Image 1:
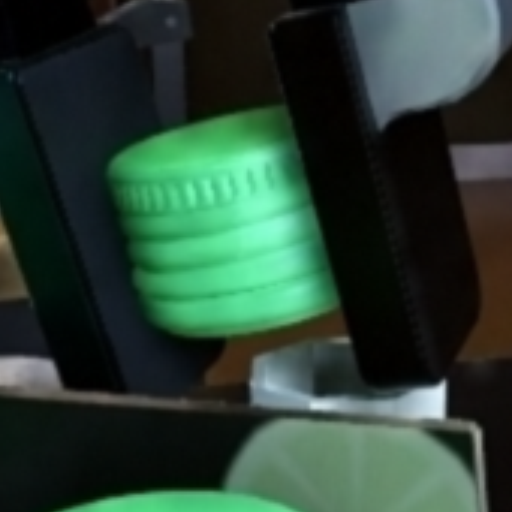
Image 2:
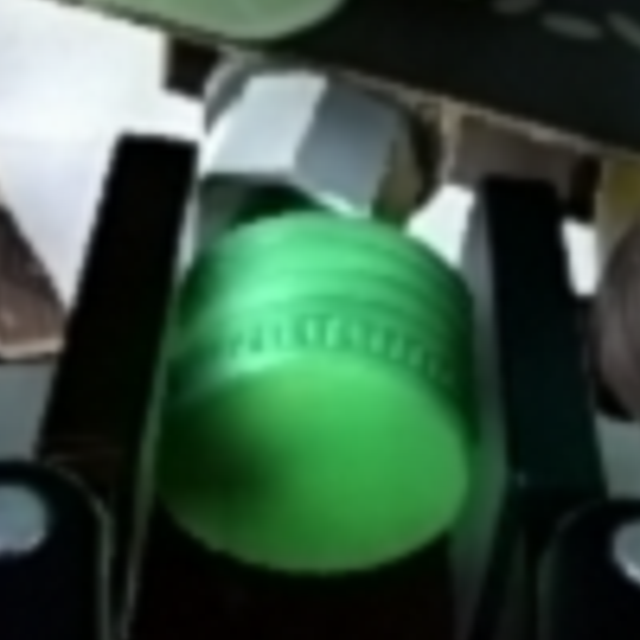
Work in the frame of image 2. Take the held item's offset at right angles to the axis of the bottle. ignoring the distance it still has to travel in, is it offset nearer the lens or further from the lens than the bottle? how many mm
nearer the lens, 3.5 mm

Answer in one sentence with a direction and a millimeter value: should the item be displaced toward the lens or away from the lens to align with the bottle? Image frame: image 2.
It should be displaced 3.5 mm away from the lens.

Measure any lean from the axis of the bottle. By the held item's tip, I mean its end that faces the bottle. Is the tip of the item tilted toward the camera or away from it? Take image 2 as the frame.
away

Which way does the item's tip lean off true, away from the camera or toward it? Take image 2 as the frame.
Away

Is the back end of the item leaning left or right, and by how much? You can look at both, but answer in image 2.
Right, 12°

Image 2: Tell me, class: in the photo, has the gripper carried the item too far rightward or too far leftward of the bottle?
It has carried it too far rightward.
